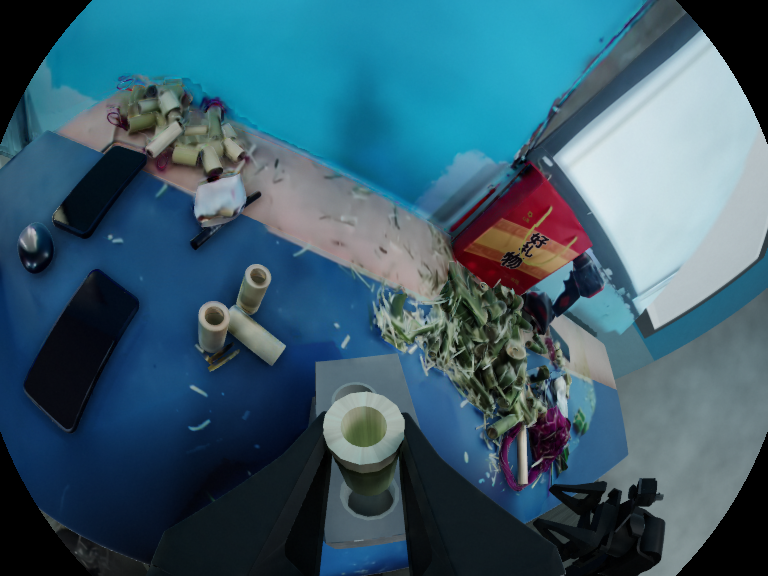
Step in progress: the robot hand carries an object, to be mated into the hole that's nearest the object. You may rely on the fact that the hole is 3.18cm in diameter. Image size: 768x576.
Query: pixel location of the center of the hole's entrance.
(369, 493)
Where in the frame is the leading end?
(368, 473)
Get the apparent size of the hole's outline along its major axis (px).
52
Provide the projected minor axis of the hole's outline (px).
45
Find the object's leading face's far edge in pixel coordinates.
(366, 450)
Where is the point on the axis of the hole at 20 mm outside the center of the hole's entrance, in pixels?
(368, 484)
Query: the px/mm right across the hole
1.6
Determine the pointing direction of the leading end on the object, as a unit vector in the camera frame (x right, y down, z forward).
[-0.02, 0.79, 0.62]
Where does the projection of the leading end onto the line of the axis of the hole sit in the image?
(367, 476)
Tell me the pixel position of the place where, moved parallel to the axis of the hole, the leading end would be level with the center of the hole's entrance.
(370, 490)
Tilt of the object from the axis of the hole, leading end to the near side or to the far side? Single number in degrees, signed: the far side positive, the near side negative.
5
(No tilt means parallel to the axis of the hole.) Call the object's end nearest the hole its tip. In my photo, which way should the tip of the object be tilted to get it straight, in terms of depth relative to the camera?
Toward the camera
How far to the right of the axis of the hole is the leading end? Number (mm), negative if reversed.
0.7
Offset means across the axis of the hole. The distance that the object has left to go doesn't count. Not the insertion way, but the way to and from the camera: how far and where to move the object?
2.0 mm closer to the camera
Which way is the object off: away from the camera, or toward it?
away
